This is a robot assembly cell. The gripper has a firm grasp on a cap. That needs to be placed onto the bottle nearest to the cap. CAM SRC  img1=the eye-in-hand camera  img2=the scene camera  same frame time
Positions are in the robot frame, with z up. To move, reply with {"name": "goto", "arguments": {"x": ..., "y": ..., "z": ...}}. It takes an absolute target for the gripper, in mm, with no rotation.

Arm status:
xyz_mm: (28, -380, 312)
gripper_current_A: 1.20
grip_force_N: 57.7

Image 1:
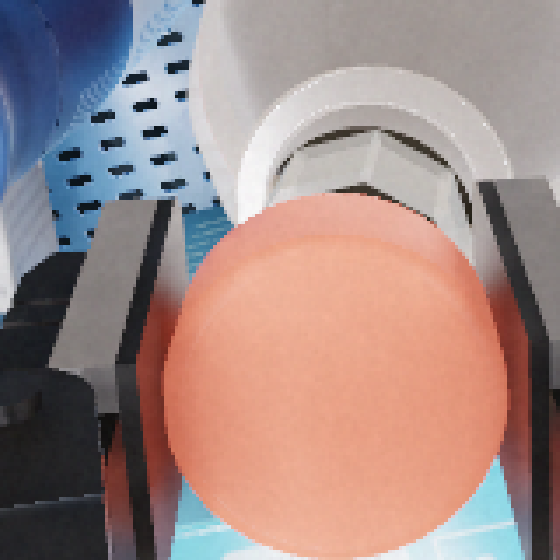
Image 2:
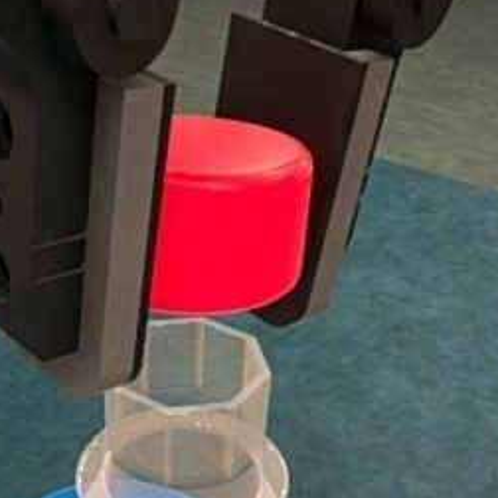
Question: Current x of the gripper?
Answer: 28 mm
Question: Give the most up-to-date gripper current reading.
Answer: 1.20 A
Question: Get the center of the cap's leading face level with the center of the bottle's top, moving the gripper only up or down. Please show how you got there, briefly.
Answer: Now at (28, -380, 312)
Move by (0, 0, -14)
x: 28 + 0 = 28
y: -380 + 0 = -380
z: 312 - 14 = 298
So: {"name": "goto", "arguments": {"x": 28, "y": -380, "z": 298}}
